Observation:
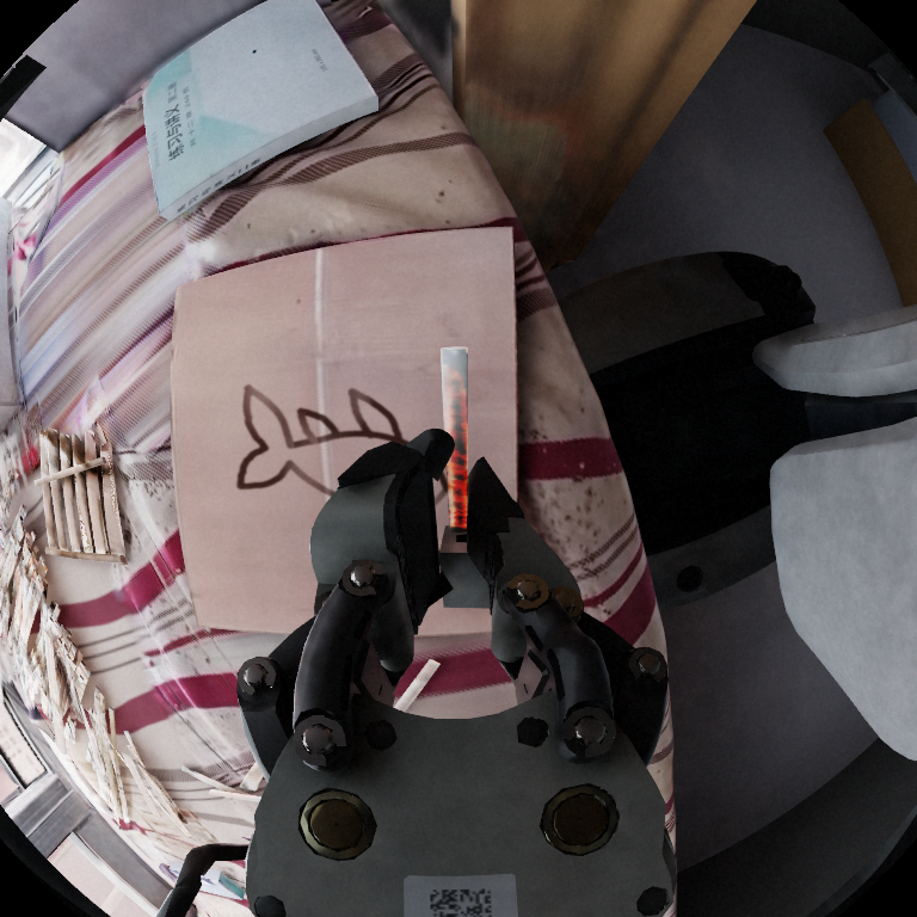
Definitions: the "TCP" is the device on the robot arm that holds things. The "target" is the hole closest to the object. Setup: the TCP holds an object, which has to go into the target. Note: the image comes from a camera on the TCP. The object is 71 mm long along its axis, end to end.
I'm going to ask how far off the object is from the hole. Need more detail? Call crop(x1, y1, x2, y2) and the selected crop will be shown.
crop(400, 440, 520, 560)
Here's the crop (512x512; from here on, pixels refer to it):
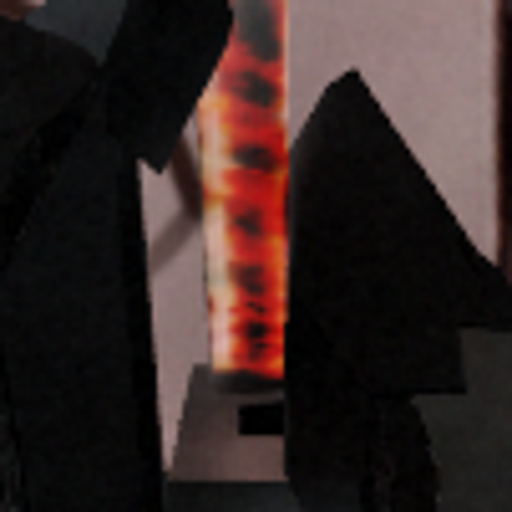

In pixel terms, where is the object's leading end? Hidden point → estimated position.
(249, 389)

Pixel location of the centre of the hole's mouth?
(292, 418)

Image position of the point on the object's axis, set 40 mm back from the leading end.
(239, 25)

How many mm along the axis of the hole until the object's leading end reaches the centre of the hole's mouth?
2 mm

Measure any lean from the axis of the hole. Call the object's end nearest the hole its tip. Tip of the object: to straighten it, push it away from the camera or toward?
Toward

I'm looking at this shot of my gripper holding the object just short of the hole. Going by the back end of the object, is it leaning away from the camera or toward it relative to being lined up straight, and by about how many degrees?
Toward the camera, 20°

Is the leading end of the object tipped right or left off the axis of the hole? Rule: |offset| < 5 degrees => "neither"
neither

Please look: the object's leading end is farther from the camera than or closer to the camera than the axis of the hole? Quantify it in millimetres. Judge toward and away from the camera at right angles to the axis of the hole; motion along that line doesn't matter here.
farther, 2 mm

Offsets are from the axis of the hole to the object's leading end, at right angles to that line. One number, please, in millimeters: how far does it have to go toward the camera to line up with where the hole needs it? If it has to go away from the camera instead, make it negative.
+2 mm
